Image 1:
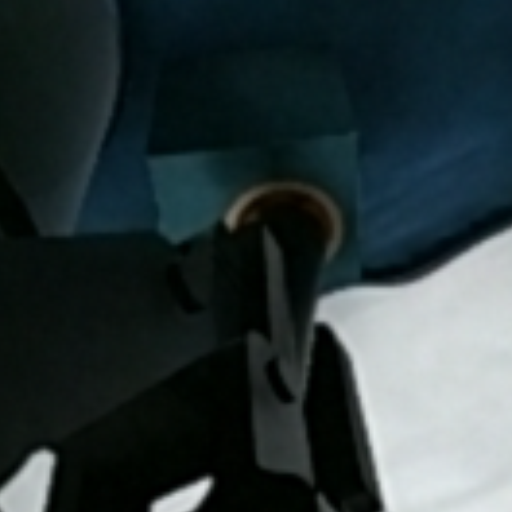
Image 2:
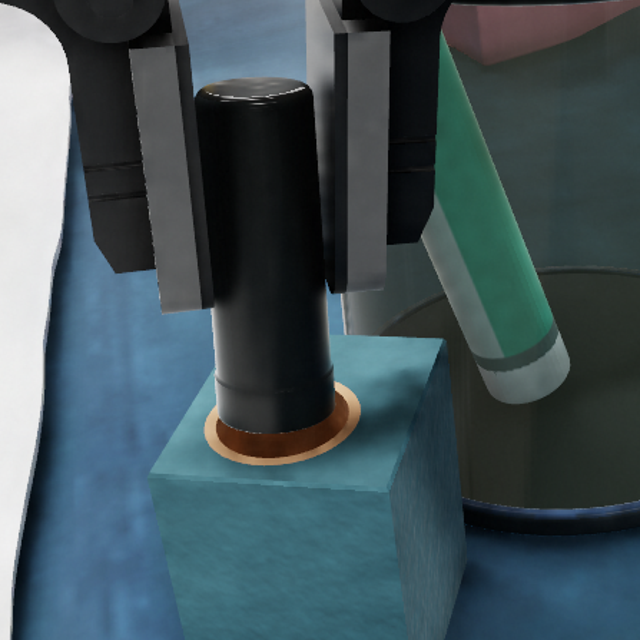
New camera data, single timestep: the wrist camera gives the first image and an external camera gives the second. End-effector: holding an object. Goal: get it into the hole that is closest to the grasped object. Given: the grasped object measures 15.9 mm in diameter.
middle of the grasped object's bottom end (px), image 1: (284, 239)
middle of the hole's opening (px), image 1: (283, 232)
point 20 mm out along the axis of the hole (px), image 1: (289, 301)
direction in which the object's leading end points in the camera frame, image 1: [0.19, -0.58, 0.79]
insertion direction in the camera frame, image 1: [0.02, -0.60, 0.80]
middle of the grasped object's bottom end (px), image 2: (277, 409)
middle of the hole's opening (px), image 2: (282, 418)
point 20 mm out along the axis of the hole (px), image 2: (261, 291)
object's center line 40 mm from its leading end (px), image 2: (255, 121)
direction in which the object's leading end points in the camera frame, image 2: [0.02, 0.93, 0.36]
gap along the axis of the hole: 1.5 mm
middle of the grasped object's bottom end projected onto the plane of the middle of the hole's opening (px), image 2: (278, 418)
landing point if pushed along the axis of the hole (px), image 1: (284, 234)
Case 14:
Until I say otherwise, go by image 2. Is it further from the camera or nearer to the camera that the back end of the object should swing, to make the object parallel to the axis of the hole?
nearer
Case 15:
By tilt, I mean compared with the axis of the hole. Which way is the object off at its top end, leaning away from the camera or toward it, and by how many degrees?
Away from the camera, 8.7°
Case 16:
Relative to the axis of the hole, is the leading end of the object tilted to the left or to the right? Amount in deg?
left, 4.9°
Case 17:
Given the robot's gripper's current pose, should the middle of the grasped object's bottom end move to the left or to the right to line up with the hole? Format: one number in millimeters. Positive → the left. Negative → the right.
-0.5
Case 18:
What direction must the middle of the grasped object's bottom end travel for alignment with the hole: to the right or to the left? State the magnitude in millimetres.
right, 0.5 mm
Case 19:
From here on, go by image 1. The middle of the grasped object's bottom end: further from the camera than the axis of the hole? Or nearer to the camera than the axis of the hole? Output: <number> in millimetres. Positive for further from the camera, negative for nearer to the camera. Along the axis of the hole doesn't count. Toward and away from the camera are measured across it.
0.5
